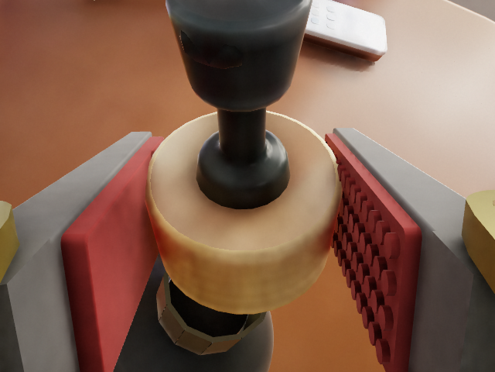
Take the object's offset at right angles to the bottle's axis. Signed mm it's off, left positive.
2 mm

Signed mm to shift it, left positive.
-2 mm

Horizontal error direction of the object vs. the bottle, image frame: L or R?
L

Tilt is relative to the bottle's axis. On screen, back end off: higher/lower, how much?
Higher, 10°

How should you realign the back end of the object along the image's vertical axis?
Tilt it down

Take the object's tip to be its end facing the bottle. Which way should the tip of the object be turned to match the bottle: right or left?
Left

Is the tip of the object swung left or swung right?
It's swung right.
